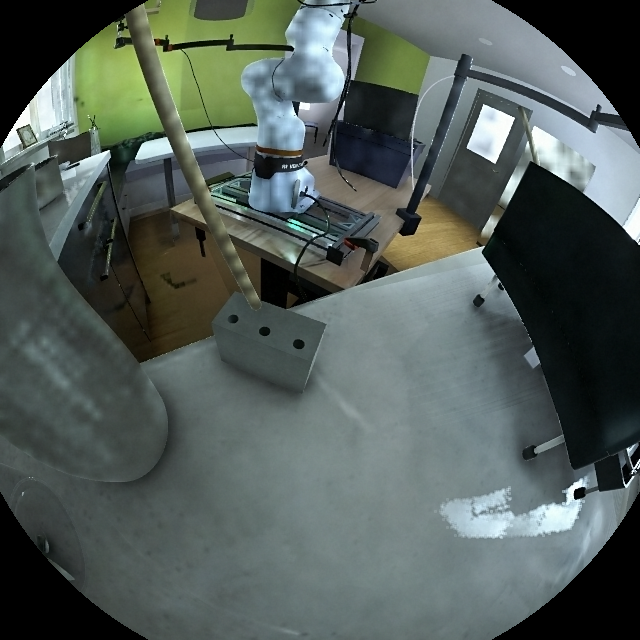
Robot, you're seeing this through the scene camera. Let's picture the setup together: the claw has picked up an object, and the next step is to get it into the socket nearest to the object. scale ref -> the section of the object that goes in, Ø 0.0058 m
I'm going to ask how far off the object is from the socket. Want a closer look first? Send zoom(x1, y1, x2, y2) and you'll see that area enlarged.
zoom(210, 260, 310, 360)
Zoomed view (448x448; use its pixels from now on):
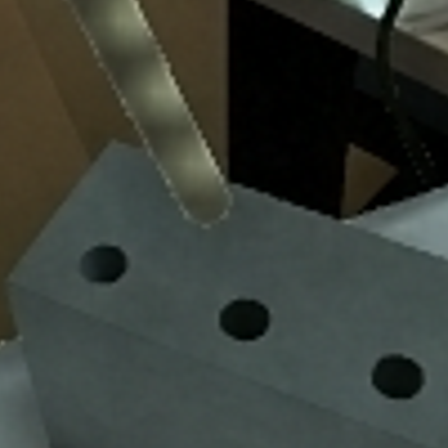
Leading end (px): [211, 210]
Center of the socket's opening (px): [245, 319]
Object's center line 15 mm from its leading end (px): [167, 128]
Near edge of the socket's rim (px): [245, 341]
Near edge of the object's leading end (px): [211, 230]
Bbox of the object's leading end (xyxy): [188, 191, 234, 230]
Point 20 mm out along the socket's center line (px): [245, 218]
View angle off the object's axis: 42°
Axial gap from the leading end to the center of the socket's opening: 20.3 mm
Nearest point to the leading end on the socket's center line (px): [245, 216]
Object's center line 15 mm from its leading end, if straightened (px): [209, 117]
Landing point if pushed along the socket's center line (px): [213, 313]

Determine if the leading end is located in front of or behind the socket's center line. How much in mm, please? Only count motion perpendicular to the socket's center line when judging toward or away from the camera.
1.0 mm behind

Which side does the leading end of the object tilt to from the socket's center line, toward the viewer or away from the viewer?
Away

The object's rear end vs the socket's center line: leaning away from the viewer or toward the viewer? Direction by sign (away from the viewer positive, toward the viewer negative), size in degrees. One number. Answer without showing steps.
-4

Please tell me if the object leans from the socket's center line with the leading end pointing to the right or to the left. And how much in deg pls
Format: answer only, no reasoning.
18° right

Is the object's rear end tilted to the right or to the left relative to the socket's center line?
Left
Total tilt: 18°
